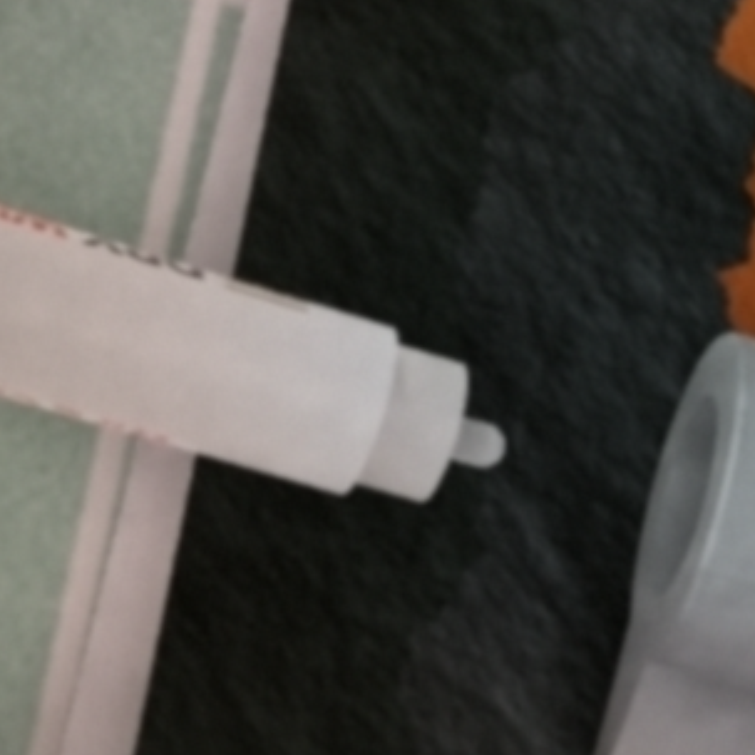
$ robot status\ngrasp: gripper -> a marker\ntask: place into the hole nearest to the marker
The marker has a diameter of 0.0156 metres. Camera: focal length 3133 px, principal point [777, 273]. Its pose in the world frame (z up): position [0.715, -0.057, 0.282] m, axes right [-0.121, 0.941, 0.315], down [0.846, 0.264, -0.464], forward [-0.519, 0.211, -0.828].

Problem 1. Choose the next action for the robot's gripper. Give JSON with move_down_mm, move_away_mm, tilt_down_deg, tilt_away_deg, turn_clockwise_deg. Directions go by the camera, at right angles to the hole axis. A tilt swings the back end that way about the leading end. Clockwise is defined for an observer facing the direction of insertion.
{"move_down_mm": -0.3, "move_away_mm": 0.2, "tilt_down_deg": 2, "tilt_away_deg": 6, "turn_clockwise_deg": 0}

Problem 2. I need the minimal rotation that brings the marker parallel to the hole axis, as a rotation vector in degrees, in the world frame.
[6, 0, -1]

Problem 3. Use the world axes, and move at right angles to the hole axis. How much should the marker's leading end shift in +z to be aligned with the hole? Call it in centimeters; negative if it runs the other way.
-0.01

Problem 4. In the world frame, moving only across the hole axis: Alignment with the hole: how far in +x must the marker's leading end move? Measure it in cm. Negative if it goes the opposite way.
-0.03

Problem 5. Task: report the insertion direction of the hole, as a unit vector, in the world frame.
[0.00, 1.00, 0.00]

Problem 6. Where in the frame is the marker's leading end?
[503, 450]

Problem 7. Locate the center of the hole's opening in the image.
[683, 495]

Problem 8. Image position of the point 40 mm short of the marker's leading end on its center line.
[78, 324]

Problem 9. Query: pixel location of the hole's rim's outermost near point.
[704, 500]

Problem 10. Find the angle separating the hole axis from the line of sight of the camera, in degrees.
78°

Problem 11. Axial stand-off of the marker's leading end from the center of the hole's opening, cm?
1.75 cm

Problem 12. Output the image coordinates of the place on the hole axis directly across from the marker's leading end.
[503, 448]

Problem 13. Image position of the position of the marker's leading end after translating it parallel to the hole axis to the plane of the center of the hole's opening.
[683, 498]

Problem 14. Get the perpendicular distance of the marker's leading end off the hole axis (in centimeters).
0.04 cm
